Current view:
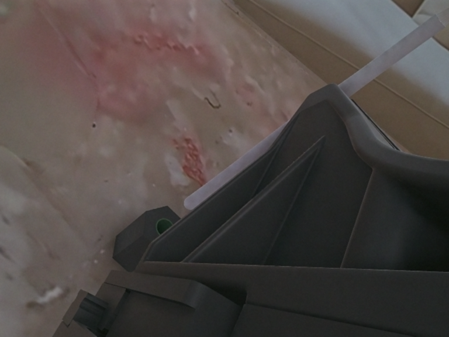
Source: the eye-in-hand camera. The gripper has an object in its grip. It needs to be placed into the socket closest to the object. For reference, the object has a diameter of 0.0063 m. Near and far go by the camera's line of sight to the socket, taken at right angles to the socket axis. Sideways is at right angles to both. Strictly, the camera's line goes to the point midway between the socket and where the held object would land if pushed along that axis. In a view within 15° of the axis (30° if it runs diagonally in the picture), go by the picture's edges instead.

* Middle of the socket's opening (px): (165, 228)

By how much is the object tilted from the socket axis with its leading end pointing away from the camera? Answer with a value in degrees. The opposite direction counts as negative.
-1
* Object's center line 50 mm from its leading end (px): (253, 157)
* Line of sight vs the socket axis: 34°
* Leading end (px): (187, 205)
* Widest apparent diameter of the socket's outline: 18 px
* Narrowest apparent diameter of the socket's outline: 15 px
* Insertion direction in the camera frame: [-0.57, 0.44, 0.69]
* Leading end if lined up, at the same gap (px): (204, 200)

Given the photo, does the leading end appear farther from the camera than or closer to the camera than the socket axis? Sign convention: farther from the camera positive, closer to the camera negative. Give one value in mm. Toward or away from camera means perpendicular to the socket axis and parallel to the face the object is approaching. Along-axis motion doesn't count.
-11

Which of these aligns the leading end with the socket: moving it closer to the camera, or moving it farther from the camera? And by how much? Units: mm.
Farther, 11 mm
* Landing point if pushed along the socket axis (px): (148, 233)
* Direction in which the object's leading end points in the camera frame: [-0.59, 0.44, 0.68]
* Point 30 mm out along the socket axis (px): (192, 208)
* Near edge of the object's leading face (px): (183, 208)
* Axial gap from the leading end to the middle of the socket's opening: 42 mm
